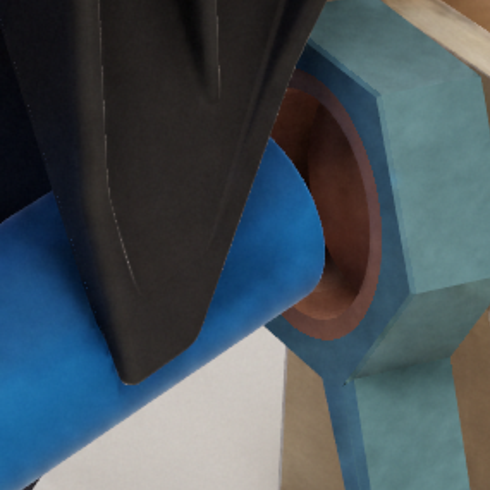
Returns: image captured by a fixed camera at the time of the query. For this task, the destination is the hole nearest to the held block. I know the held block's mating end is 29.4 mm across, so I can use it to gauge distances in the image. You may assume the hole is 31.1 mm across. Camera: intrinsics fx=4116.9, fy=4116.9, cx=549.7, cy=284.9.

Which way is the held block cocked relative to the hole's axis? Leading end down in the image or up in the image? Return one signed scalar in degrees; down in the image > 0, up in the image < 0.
-18
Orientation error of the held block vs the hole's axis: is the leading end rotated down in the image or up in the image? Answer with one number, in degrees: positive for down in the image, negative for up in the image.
-18
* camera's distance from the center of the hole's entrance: 54.7 cm
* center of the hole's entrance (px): (304, 204)
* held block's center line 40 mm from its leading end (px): (21, 348)
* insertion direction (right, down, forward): [0.81, -0.18, 0.56]
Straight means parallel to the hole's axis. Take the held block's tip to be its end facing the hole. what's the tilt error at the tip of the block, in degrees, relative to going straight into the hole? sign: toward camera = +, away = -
-4°
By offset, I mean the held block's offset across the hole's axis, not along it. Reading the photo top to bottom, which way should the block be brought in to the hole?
Toward the bottom
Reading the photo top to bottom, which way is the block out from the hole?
Toward the top
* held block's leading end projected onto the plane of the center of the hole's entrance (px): (302, 189)
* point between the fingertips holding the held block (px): (79, 340)
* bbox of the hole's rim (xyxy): [242, 88, 369, 319]
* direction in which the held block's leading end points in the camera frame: [0.67, -0.47, 0.57]
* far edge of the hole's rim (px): (246, 215)
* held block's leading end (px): (246, 201)
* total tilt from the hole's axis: 19°
